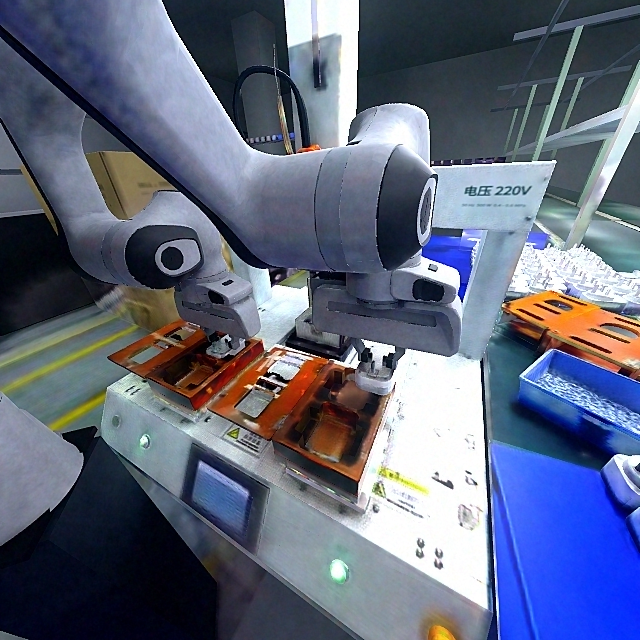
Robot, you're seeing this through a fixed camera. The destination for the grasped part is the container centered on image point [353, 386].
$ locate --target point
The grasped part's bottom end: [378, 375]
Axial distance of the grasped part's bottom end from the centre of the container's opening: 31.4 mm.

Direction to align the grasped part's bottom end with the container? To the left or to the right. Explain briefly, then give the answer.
Leading end at [378, 375], container at [353, 386]
Gap along the axis ≈ 31.4 mm
Pushed straight in, it lands at [376, 389]
Its miss has a component of 23.5 px to the right
Scale that way ≈ 0.61 px/mm
Offset = 23.5 / 0.61 = 38.5 mm
Answer: left

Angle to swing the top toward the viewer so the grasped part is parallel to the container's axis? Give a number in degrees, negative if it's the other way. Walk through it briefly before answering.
If it were straight, the grasped part would be seen about 47° from end-on
It's seen about 45° from end-on
Its top leans 47 - 45 = 2° toward the viewer, so its leading end points away from the viewer
Answer: -2

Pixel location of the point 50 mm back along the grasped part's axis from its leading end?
[378, 351]
